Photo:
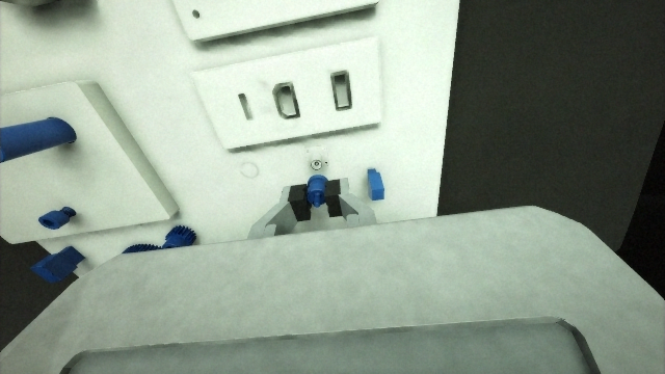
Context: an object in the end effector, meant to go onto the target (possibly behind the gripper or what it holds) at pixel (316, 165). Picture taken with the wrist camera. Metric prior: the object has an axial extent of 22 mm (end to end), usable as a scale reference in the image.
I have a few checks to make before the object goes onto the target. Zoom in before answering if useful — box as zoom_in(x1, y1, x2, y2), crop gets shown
zoom_in(250, 120, 360, 230)
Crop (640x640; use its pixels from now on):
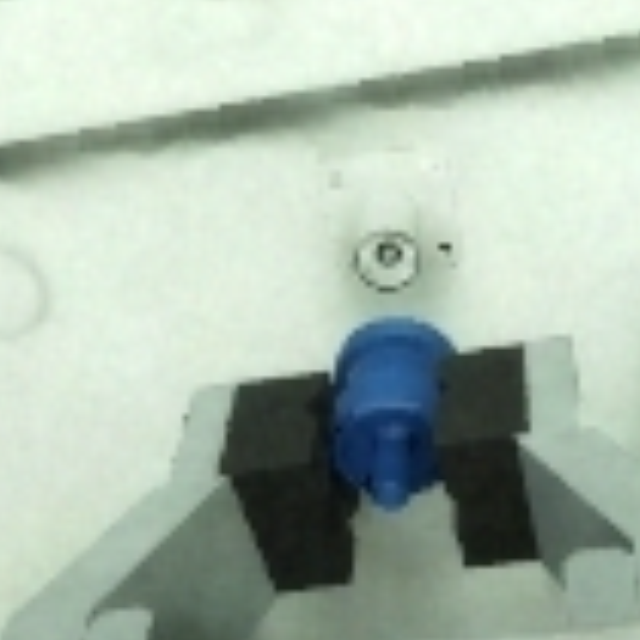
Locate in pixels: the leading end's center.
(399, 366)
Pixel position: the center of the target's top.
(387, 261)
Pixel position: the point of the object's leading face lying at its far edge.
(395, 415)
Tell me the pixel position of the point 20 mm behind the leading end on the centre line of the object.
(391, 483)
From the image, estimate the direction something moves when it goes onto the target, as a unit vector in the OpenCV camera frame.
[-0.03, -0.50, 0.87]
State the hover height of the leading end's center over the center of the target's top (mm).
15.8 mm
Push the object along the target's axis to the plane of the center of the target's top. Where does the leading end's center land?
(402, 307)
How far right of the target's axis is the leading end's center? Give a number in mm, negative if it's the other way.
2.2
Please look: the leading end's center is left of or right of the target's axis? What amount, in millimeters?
right, 2.2 mm
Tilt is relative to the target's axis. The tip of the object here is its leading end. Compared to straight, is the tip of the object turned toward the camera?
Yes
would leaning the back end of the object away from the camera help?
no
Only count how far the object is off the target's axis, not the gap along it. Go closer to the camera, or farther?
Closer.
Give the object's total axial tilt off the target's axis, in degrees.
8°
